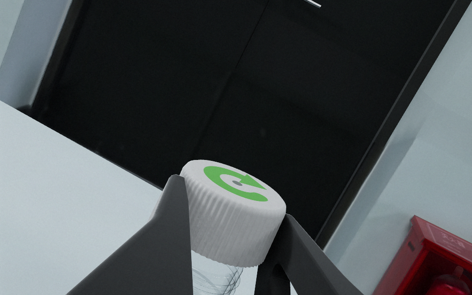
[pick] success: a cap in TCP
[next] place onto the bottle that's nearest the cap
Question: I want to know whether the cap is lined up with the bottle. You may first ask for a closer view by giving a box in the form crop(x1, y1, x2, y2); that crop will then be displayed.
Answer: crop(120, 115, 300, 295)
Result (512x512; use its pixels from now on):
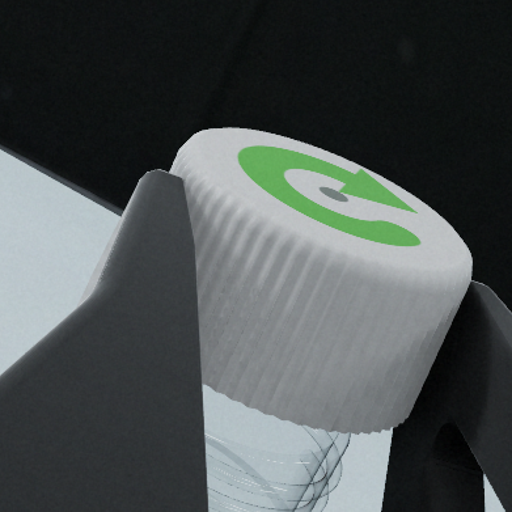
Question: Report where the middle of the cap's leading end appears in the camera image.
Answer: x=267, y=343
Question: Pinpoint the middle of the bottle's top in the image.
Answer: x=231, y=375
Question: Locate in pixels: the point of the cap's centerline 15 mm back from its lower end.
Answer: x=326, y=212
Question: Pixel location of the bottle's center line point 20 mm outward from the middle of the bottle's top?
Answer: x=318, y=210
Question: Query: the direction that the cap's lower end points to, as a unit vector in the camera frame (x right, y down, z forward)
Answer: [-0.39, 0.89, 0.22]
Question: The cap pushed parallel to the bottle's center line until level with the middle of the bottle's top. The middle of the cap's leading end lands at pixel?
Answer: x=244, y=384
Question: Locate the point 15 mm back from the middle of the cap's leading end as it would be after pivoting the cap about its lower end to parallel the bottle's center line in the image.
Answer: x=333, y=218
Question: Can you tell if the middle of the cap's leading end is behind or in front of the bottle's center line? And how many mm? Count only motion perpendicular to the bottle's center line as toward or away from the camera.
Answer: in front, 0.5 mm
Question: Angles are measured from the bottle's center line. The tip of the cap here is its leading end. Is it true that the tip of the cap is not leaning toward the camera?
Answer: No
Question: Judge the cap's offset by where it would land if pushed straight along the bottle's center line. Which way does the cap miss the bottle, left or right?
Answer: right
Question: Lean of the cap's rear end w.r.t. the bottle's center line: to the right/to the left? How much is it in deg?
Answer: left, 4°
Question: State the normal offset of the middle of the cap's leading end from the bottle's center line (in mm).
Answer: 1.7 mm
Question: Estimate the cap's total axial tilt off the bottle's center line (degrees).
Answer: 5°
